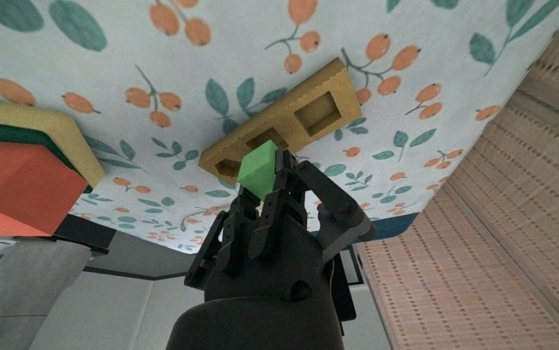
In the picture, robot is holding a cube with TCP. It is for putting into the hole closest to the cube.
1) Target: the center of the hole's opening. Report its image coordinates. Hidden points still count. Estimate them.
[268, 145]
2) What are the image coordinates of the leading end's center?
[267, 160]
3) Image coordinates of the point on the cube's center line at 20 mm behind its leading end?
[266, 172]
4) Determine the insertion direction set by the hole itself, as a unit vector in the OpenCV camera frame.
[-0.08, -0.78, 0.62]
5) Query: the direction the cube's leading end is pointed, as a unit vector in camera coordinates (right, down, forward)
[-0.01, -0.64, 0.77]
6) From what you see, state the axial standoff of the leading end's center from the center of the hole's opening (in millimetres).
26
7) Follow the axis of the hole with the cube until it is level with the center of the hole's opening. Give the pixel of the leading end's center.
[266, 143]
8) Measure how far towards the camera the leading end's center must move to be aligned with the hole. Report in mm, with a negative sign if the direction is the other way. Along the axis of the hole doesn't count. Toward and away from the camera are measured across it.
-3
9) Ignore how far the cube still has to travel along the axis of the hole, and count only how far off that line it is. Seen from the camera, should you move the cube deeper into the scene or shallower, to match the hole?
Deeper
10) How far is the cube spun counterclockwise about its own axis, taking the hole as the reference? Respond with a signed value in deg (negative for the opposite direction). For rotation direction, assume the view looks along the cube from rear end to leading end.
2
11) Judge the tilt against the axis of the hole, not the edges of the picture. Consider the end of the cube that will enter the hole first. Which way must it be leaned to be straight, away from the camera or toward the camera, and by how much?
Toward the camera, 12°
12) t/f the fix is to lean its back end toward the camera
false
